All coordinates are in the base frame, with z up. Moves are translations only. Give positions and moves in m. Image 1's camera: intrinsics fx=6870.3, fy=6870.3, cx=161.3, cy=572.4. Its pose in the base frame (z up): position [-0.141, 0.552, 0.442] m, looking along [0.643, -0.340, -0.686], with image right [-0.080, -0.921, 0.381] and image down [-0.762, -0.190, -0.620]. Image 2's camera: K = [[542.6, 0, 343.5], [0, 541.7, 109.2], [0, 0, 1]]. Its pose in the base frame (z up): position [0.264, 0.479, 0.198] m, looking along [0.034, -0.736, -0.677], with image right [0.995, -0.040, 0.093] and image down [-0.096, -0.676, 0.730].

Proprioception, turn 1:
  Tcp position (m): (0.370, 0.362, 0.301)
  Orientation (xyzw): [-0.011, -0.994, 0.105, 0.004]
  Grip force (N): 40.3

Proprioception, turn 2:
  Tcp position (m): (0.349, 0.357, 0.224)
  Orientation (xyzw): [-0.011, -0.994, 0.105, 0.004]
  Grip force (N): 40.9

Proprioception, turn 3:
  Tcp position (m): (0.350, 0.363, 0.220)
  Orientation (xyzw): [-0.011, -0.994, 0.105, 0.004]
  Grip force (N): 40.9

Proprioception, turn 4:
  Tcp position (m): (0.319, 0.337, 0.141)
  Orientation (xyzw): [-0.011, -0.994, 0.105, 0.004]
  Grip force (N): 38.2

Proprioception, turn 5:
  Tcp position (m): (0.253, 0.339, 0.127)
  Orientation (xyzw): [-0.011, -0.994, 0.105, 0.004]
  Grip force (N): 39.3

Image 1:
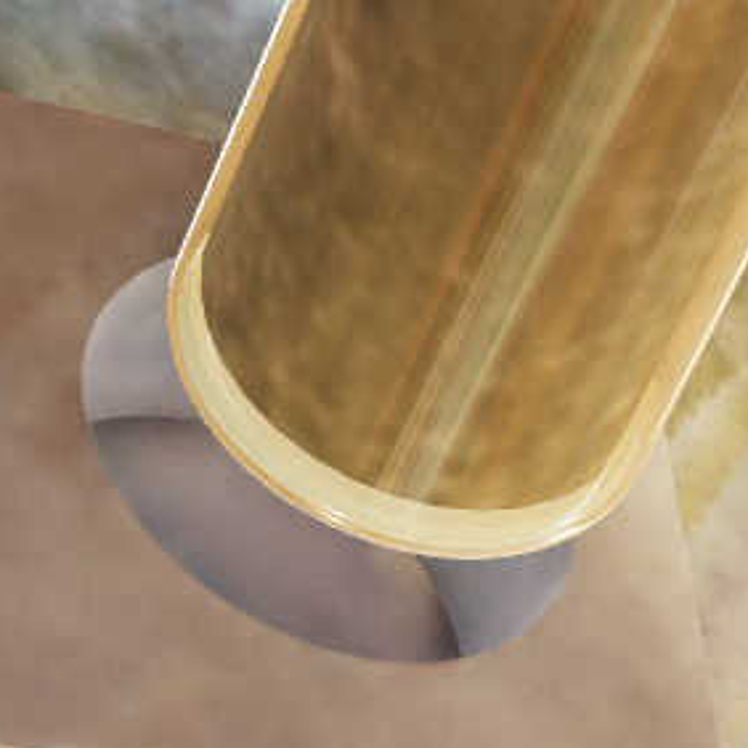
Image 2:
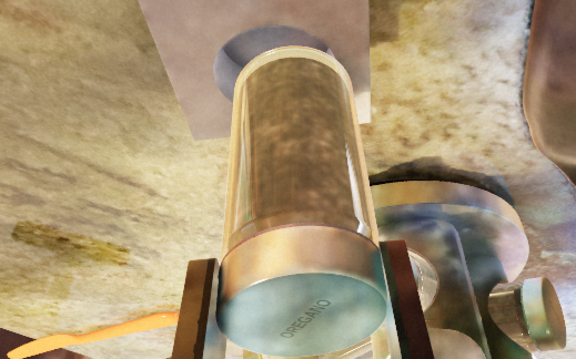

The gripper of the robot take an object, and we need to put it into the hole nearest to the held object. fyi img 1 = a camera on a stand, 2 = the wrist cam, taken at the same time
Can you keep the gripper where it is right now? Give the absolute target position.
(0.253, 0.339, 0.127)
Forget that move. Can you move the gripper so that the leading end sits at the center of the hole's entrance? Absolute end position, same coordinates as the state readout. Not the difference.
(0.247, 0.344, 0.123)
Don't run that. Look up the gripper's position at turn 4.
(0.319, 0.337, 0.141)
